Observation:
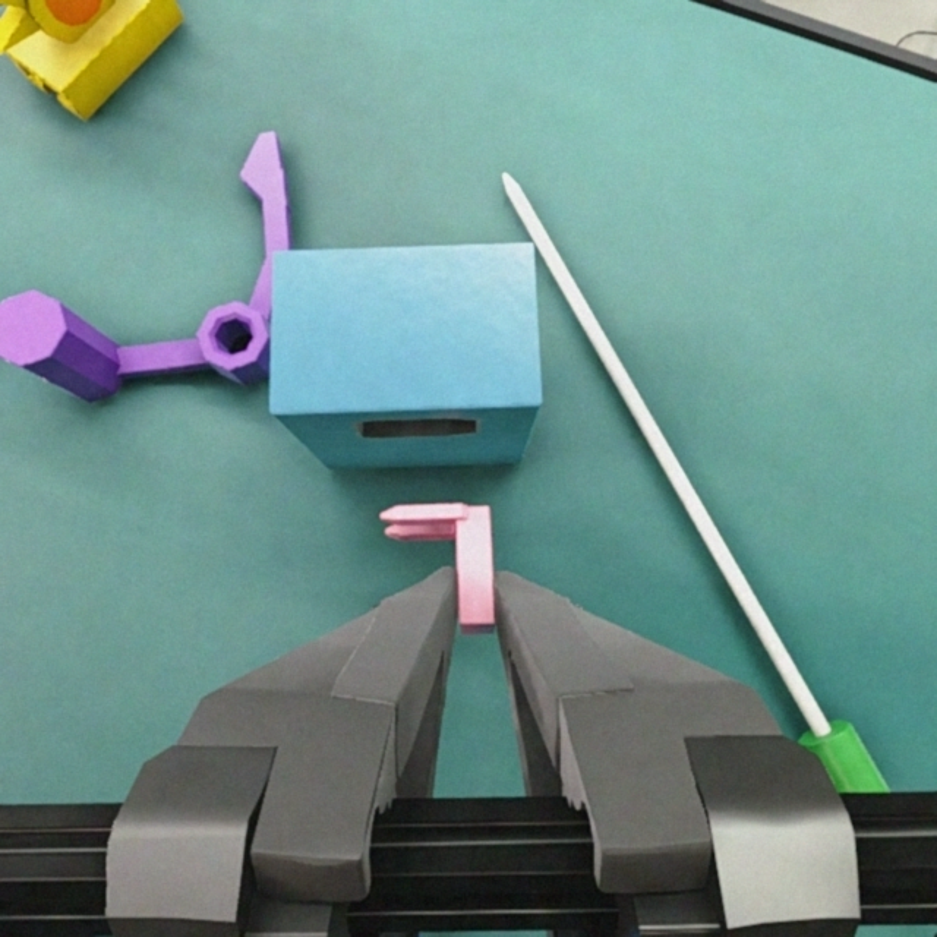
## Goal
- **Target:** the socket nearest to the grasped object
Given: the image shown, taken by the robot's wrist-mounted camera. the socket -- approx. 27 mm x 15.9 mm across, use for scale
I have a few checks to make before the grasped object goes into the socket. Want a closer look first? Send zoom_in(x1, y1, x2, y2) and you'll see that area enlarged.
zoom_in(280, 340, 560, 620)
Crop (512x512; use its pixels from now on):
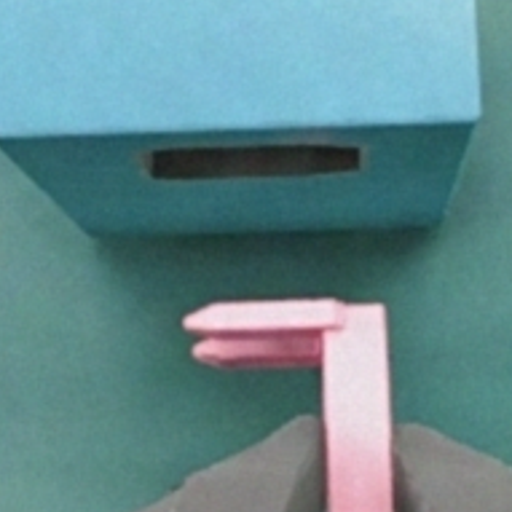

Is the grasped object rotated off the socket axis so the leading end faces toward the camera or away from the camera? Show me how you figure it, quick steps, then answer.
If it were straight, the grasped object would be seen about 83° from end-on
It's seen about 67° from end-on
Its back end leans 83 - 67 = 16° toward the camera, so its leading end points away from the camera
Final answer: away

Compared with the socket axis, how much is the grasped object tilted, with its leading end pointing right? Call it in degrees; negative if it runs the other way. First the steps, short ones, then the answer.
Leading end at x=286, y=323
10 mm back along its center line: x=287, y=396
If it were straight, that would be at x=288, y=400
The difference has a component of 0.8 px left
At about 7.86 px/mm, that's 0.8 / 7.86 = 0.1 mm
Its back end leans asin(0.1 / 10) = 1° that way, so its leading end points right
Final answer: +1

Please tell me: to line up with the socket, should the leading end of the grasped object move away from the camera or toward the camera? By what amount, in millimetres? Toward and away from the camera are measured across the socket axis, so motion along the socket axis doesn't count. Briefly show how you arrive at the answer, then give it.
Leading end at x=286, y=323, socket at x=252, y=162
Gap along the axis ≈ 19.2 mm
Pushed straight in, it lands at x=283, y=179
Its miss has a component of 17.6 px away from the camera
Scale that way ≈ 1.89 px/mm
Offset = 17.6 / 1.89 = 9.3 mm
Final answer: toward, 9.3 mm

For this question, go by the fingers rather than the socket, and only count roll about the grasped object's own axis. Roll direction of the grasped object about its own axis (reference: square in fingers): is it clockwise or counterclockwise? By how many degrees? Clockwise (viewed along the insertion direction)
0°

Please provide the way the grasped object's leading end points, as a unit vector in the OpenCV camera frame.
[-0.04, -0.89, 0.45]

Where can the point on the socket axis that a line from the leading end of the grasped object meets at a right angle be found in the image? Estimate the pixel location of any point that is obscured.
x=255, y=314
